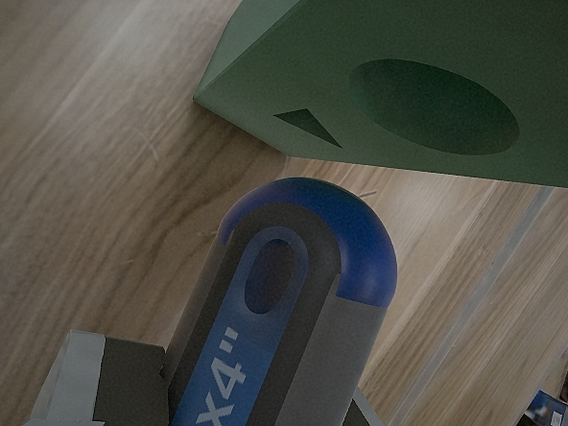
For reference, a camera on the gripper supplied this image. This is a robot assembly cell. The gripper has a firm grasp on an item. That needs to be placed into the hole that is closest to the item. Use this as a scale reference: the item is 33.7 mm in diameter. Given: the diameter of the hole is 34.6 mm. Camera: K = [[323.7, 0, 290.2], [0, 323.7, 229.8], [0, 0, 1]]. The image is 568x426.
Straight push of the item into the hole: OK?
Not yet. Swing the item's rear end 4.2 degrees left and 5.1 degrees farther from the camera, pivoting on its leading end. Move the item 9 mm right and 7 mm farther from the camera. Then push it straight in.
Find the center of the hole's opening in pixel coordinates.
[423, 114]
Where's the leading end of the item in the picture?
[333, 190]
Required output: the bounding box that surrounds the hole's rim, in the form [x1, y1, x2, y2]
[346, 58, 519, 155]
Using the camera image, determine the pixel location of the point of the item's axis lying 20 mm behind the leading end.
[292, 288]
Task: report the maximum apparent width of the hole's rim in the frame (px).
181
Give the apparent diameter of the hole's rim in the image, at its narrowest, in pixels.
79
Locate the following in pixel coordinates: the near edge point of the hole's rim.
[453, 72]
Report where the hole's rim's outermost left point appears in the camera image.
[345, 82]
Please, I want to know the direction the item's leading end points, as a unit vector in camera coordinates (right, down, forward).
[0.39, -0.92, 0.04]
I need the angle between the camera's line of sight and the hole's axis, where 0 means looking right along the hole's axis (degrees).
66.9
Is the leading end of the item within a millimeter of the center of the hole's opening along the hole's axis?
no
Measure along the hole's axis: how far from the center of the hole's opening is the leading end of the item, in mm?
22 mm
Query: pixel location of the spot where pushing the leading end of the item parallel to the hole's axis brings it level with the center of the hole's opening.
[387, 81]
